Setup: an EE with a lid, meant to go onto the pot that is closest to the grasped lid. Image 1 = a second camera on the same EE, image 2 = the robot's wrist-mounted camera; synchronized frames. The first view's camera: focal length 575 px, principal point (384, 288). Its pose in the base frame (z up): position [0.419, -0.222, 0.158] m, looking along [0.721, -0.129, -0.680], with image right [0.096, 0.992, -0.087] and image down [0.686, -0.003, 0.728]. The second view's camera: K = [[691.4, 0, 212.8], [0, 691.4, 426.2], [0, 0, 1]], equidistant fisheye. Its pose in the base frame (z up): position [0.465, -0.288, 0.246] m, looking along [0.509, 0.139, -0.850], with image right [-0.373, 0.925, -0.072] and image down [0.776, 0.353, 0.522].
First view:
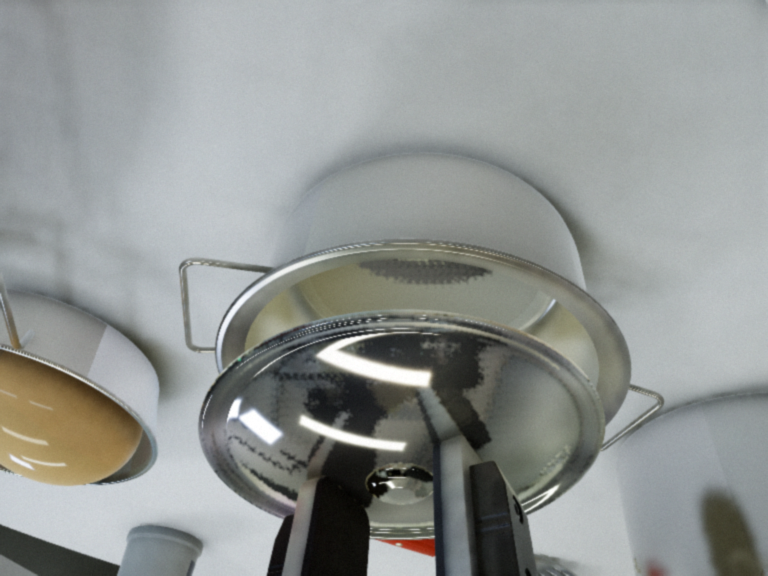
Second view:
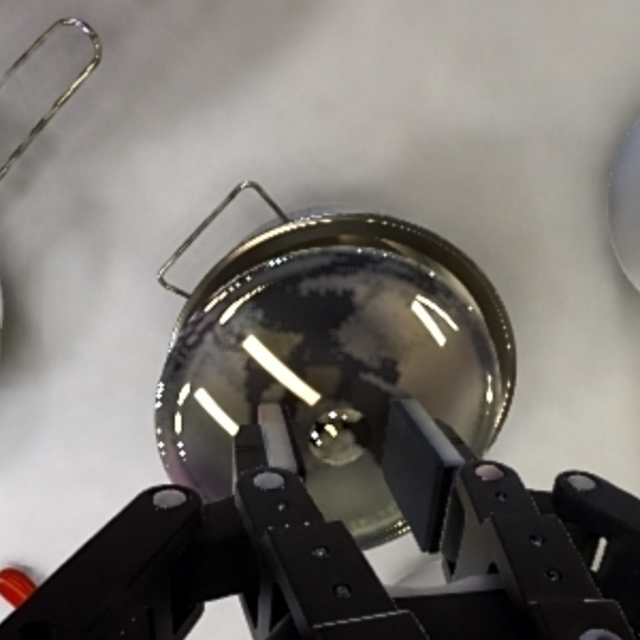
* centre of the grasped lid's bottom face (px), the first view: (400, 447)
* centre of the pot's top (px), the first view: (416, 388)
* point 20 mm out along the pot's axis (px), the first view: (412, 465)
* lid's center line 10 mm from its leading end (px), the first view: (401, 487)
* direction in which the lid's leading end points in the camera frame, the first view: [0.00, -0.68, 0.74]
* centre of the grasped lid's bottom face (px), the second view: (333, 419)
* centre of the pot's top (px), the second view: (345, 387)
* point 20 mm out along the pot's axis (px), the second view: (352, 425)
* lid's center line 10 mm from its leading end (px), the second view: (341, 439)
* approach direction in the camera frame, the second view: [0.07, -0.52, 0.85]
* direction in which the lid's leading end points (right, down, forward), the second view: [-0.04, -0.50, 0.87]
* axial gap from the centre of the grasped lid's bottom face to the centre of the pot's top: 14 mm
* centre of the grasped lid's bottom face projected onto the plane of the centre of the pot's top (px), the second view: (329, 392)
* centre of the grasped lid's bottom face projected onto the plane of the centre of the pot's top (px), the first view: (404, 395)

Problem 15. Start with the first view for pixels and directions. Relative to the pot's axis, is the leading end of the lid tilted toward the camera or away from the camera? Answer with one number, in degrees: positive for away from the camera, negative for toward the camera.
+4

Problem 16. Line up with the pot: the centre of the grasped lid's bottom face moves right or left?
right

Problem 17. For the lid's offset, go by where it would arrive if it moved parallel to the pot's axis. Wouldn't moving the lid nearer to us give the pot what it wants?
Yes

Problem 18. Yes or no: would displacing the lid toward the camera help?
Yes

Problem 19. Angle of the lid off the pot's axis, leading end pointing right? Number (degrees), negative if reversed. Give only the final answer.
-5

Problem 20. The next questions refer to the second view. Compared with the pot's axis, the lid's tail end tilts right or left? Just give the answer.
right

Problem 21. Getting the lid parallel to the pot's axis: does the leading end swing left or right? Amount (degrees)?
right, 6°
